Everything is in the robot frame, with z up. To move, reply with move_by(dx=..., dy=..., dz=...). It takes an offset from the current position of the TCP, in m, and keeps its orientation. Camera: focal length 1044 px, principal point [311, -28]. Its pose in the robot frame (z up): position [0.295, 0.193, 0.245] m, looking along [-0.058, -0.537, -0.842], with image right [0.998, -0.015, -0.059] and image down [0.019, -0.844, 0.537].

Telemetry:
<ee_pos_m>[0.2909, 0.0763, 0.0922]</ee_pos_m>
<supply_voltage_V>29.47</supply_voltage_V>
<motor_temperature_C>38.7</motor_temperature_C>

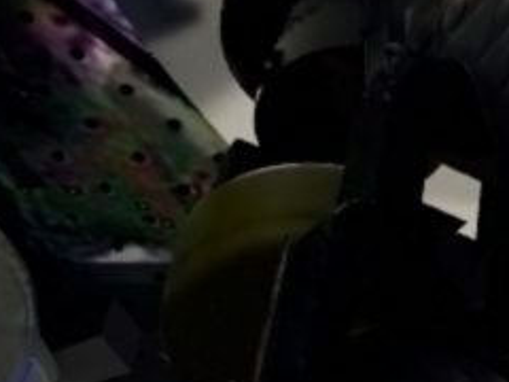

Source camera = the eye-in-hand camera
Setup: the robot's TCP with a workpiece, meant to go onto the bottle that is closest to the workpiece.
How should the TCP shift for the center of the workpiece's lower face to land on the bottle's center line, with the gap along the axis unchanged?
move_by(dx=0.0051, dy=0.0046, dz=0.0000)
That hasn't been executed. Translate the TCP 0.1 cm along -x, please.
move_by(dx=-0.0010, dy=0.0000, dz=0.0000)
